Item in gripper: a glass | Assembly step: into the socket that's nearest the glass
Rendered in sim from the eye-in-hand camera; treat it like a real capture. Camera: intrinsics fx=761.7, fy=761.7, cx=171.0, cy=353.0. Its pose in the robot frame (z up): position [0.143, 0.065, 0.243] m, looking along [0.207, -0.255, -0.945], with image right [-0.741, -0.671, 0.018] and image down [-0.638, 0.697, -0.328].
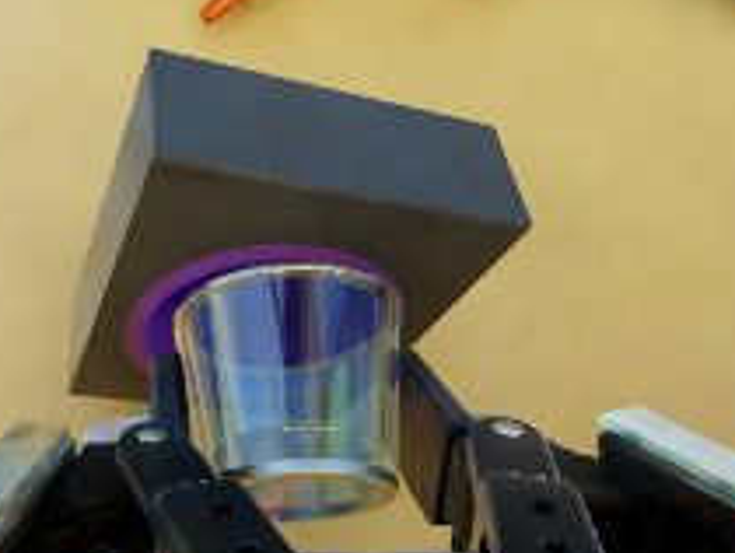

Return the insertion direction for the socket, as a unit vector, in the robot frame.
[0.68, -0.70, -0.23]

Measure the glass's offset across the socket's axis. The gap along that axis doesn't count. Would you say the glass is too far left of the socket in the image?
No

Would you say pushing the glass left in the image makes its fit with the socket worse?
No

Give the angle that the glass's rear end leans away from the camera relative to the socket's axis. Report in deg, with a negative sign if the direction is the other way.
6

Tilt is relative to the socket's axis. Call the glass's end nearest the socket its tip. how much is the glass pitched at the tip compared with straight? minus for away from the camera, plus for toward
+6°

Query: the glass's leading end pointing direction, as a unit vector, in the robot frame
[0.67, -0.74, -0.11]

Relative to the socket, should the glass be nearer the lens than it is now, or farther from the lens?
Farther

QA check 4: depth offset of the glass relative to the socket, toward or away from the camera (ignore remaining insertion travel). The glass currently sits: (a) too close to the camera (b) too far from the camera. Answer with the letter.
a

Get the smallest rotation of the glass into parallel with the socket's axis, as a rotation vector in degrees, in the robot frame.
[5, 4, 2]

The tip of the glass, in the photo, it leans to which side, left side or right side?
right

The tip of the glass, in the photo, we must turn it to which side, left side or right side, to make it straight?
left

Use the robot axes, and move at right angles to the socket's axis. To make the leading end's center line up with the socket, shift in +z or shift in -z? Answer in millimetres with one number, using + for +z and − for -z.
-9.3

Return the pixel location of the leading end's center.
[284, 321]

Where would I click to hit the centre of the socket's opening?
[262, 334]

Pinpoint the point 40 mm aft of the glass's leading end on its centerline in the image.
[298, 500]

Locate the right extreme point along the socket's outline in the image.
[382, 318]

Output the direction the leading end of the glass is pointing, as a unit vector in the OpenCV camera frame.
[0.00, -0.90, 0.43]

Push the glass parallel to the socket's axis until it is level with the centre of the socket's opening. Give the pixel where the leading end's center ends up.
[283, 310]

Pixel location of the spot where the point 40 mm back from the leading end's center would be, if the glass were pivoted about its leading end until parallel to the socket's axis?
[309, 492]
